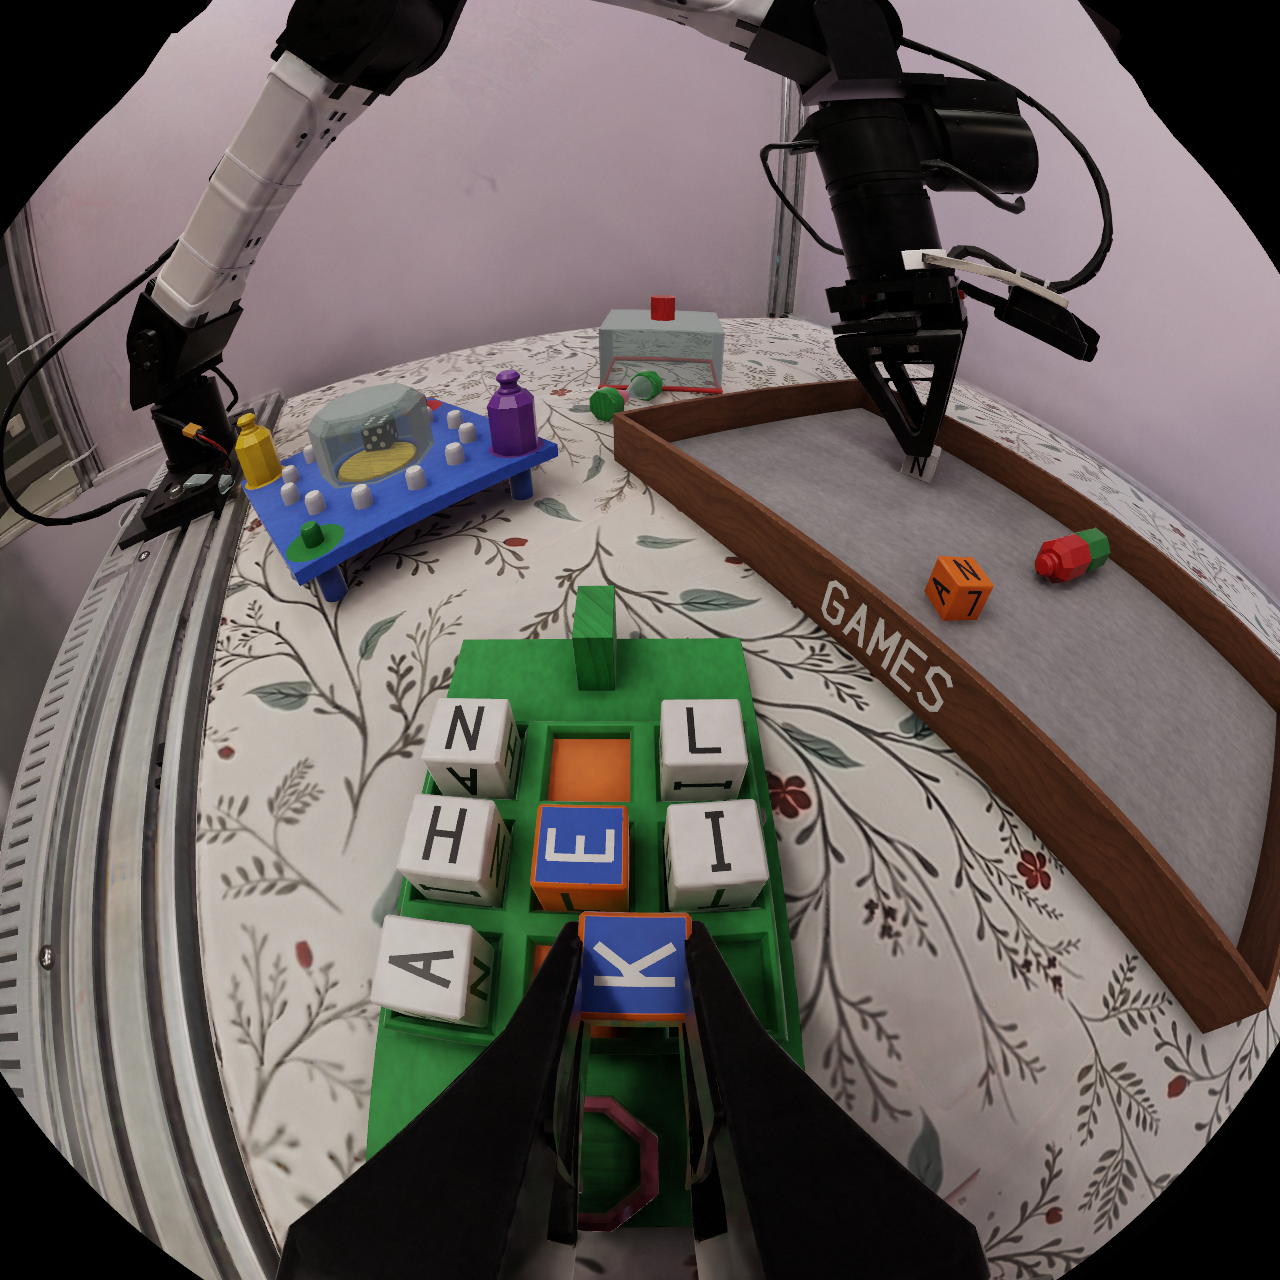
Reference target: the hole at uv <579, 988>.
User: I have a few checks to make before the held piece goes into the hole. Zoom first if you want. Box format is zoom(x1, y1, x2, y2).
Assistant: zoom(410, 670, 830, 1090)
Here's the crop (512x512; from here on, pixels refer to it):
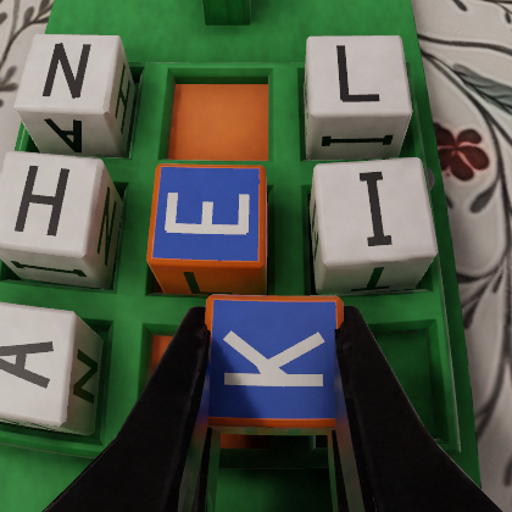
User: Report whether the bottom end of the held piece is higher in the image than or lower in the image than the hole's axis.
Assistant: Higher
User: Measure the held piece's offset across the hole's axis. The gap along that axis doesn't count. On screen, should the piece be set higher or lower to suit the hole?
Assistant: lower
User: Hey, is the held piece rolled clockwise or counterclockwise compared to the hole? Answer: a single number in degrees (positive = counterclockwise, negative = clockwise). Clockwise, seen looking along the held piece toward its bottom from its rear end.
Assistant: -1
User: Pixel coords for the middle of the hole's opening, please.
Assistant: (206, 388)
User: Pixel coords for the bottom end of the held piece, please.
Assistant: (273, 379)
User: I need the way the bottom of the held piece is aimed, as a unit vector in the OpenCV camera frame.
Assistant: [-0.01, 0.71, 0.70]
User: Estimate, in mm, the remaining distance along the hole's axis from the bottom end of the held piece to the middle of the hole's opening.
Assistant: Hard to tell from nearly end-on: roughly 3 to 16 mm. A look from the side would help.
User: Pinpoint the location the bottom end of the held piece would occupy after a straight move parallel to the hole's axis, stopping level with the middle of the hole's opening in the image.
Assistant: (273, 383)
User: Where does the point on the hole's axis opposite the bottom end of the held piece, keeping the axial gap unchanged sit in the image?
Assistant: (203, 384)
